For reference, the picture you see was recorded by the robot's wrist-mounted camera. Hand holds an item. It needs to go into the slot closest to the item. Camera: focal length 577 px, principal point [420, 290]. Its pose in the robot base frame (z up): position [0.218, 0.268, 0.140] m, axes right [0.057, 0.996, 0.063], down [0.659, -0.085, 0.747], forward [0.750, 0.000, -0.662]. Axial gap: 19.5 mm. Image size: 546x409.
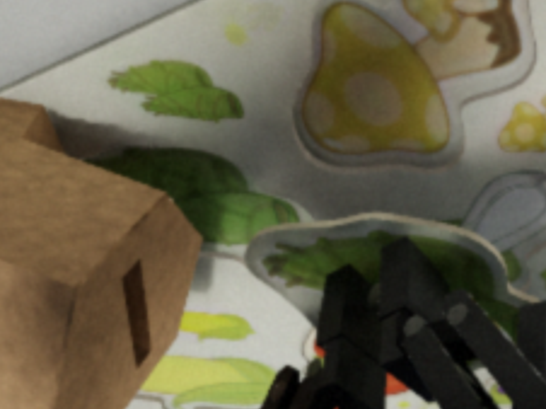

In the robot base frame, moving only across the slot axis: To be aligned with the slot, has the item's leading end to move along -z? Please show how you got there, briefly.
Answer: Move toward the bottom of the picture ≈ 24.7 mm, along [0.50, -0.42, 0.76]
Move to the far side ≈ 5.1 mm, along [0.81, -0.08, -0.58]
z: 24.7 × 0.76 + 5.1 × -0.58 = 15.8 mm
So: no
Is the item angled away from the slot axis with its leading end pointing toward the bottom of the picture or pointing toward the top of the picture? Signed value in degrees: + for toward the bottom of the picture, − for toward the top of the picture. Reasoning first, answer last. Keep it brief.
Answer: Leading end at [246, 250]
50 mm back along its center line: [438, 311]
If it were straight, that would be at [436, 320]
The difference has a component of 10.8 px toward the top of the picture
At about 3.99 px/mm, that's 10.8 / 3.99 = 2.7 mm
Its tail end leans asin(2.7 / 50) = 3° that way, so its leading end points toward the bottom of the picture
So: +3
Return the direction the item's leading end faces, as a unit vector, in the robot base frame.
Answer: [-0.32, -0.92, -0.23]
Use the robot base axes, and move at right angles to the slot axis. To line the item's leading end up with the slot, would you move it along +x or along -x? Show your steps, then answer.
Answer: Move toward the bottom of the picture ≈ 24.7 mm, along [0.50, -0.42, 0.76]
Move to the far side ≈ 5.1 mm, along [0.81, -0.08, -0.58]
x: 24.7 × 0.5 + 5.1 × 0.81 = 16.5 mm
So: +x
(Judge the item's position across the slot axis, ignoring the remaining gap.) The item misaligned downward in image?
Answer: No
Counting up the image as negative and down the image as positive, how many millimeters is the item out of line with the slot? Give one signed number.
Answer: -24.7 mm
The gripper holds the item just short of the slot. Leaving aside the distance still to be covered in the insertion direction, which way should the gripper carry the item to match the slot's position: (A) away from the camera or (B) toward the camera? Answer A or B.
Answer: A
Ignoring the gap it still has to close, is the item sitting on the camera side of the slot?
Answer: Yes
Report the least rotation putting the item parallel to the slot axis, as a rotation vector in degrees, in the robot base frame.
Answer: [4, -2, 1]
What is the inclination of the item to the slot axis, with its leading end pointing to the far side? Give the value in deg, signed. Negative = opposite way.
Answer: -3
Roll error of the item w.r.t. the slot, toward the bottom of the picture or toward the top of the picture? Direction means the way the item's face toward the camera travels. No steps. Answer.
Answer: up
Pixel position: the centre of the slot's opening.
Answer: [138, 318]
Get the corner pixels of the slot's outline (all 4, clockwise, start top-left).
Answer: [140, 257], [152, 350], [136, 370], [121, 278]
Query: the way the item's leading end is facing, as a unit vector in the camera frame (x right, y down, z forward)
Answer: [-0.95, -0.30, -0.08]
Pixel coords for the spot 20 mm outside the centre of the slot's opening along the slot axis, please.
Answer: [214, 346]
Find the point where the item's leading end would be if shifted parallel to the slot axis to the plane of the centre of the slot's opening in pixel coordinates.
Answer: [170, 222]
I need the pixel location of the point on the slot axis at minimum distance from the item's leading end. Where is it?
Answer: [212, 345]
